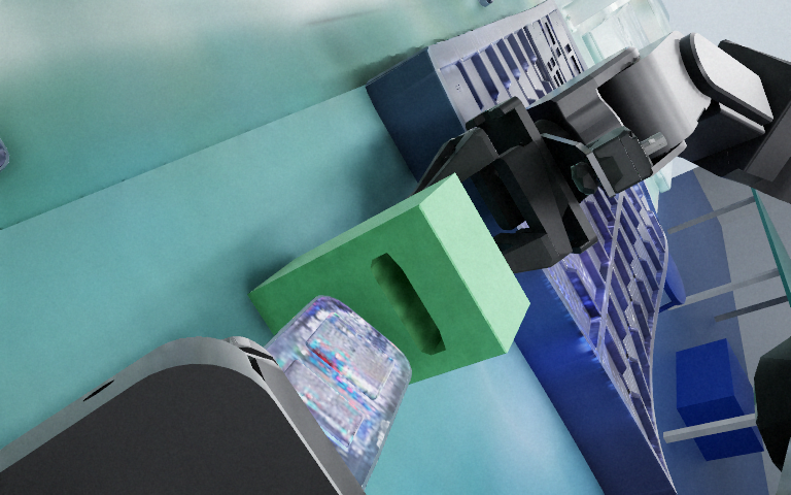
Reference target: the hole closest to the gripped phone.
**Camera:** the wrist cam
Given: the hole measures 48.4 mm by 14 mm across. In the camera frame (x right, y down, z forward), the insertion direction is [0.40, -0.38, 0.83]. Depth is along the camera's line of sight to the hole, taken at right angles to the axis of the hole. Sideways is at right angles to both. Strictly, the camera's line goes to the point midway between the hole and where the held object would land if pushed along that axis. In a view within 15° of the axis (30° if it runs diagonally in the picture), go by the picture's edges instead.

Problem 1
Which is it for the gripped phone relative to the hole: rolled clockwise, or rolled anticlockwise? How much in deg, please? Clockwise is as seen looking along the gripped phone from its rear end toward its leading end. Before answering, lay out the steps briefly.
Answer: Across its leading end, its midline runs from (330, 303) to (399, 360)
Matched to the hole, that would run from (341, 294) to (388, 368)
So it's rolled about 21° anticlockwise
Answer: anticlockwise, 21°

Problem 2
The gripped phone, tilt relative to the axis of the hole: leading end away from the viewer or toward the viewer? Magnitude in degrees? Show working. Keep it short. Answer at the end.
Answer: Leading end at (365, 332)
50 mm back along its center line: (319, 400)
If it were straight, that would be at (296, 410)
The difference has a component of 20.1 px toward the viewer
At about 2.13 px/mm, that's 20.1 / 2.13 = 9.4 mm
Its rear end leans asin(9.4 / 50) = 11° that way, so its leading end points away from the viewer
Answer: away, 11°

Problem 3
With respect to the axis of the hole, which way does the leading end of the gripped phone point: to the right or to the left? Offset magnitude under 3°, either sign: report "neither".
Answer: left

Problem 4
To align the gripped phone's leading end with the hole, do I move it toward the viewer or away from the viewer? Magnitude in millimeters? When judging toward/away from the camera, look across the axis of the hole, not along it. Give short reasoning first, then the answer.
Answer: Leading end at (365, 332), hole at (407, 305)
Gap along the axis ≈ 24.5 mm
Pushed straight in, it lands at (390, 303)
Its miss has a component of 9.4 px away from the viewer
Scale that way ≈ 1.9 px/mm
Offset = 9.4 / 1.9 = 4.9 mm
Answer: toward, 4.9 mm
